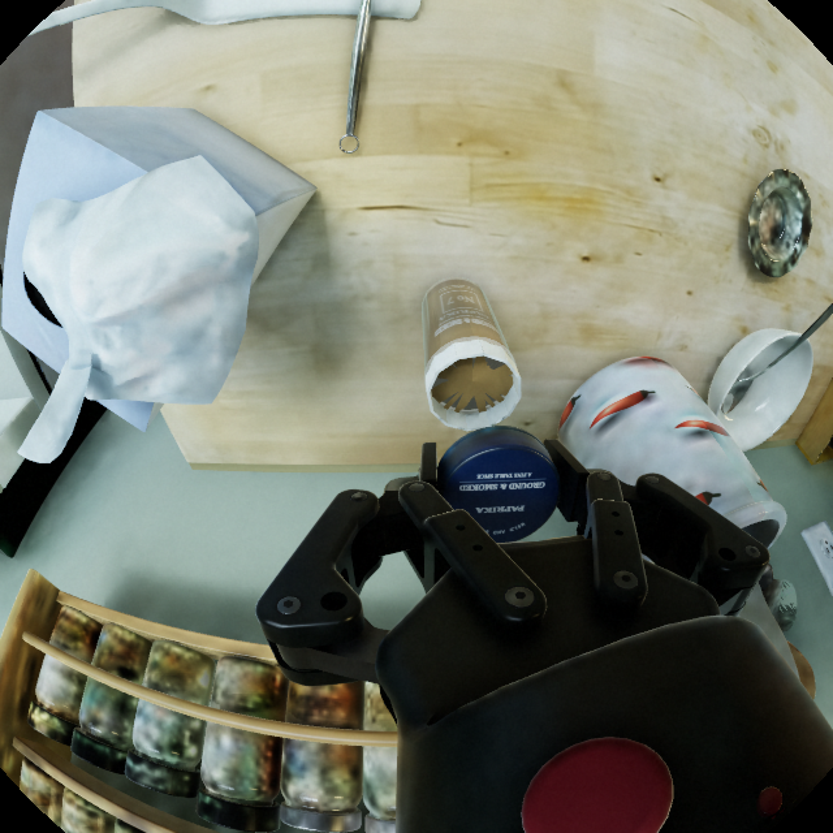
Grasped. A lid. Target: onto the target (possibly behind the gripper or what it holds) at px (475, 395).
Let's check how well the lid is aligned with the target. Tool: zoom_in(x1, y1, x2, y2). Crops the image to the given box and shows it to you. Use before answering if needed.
zoom_in(340, 290, 650, 600)
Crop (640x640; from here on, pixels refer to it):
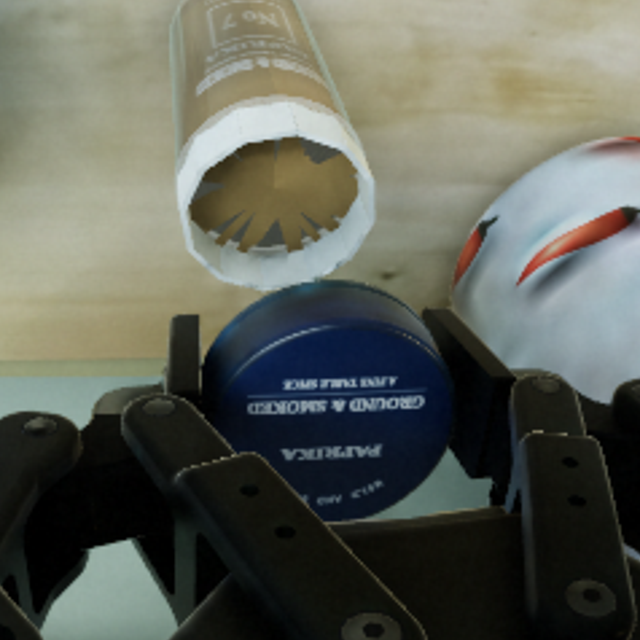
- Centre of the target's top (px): (280, 216)
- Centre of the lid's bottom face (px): (320, 390)
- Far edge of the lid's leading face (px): (340, 479)
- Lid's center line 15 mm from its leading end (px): (333, 433)
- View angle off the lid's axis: 36°
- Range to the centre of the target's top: 17.7 cm
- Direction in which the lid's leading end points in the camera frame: [0.01, -0.41, 0.91]
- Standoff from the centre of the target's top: 36.4 mm
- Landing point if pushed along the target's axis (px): (294, 276)
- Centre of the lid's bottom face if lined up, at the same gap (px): (306, 330)
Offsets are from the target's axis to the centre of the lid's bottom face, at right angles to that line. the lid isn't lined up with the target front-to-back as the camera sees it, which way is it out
back, away from the camera
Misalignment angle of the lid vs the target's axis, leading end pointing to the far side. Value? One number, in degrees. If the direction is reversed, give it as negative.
15
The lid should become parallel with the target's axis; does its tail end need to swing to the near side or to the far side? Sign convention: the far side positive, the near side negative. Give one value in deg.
15
